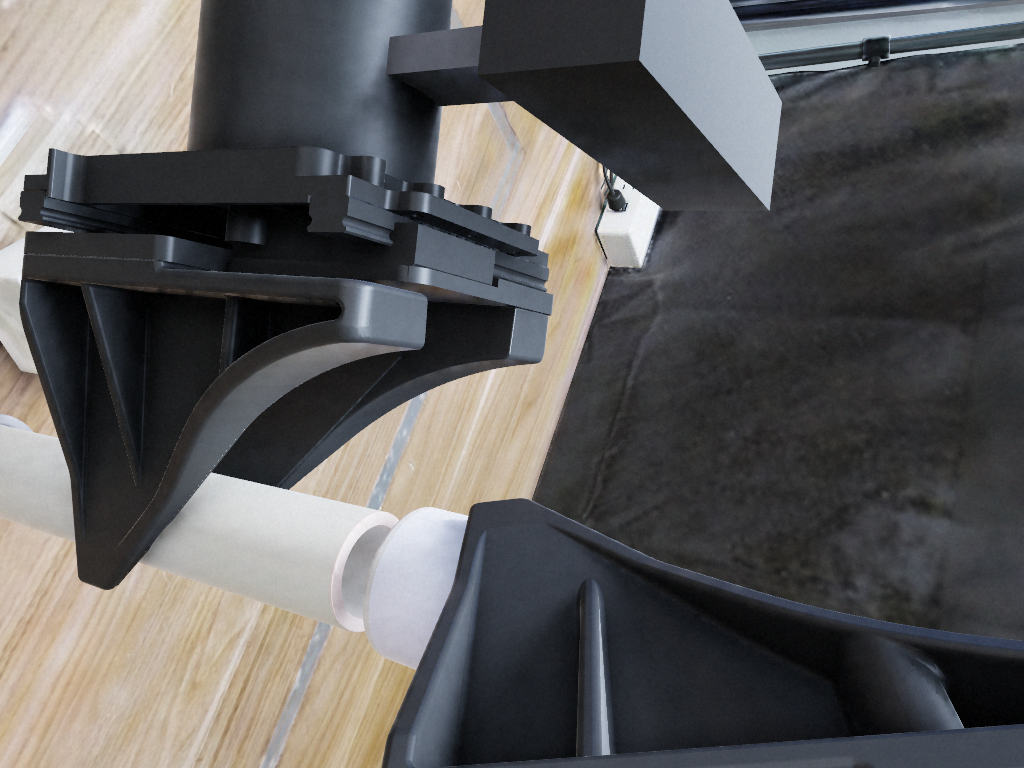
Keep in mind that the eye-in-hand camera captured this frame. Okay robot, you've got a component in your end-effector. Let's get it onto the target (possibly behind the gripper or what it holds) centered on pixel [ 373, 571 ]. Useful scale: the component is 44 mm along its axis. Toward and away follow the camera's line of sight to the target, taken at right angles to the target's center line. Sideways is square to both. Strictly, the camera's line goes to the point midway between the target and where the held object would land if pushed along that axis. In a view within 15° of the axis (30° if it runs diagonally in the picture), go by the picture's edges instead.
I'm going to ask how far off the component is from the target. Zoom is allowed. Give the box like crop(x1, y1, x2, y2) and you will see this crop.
crop(280, 440, 510, 670)
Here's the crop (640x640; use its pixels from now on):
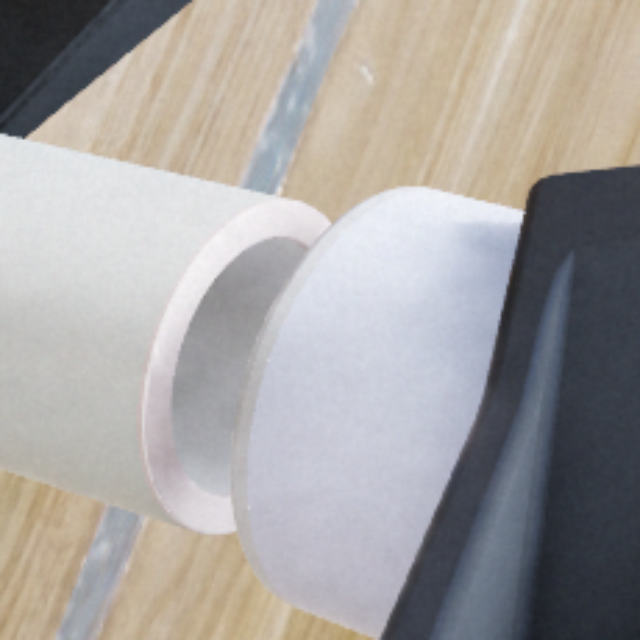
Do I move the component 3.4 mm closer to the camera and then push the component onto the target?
Yes. It's already straight, so go ahead.
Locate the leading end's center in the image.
[366, 393]
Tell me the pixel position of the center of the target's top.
[258, 366]
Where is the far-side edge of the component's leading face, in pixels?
[471, 422]
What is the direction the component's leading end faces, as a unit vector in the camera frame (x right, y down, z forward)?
[-0.86, -0.12, 0.50]
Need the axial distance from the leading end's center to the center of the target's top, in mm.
8.4
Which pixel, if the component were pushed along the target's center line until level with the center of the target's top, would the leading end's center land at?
[282, 370]
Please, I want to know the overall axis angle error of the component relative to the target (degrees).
2
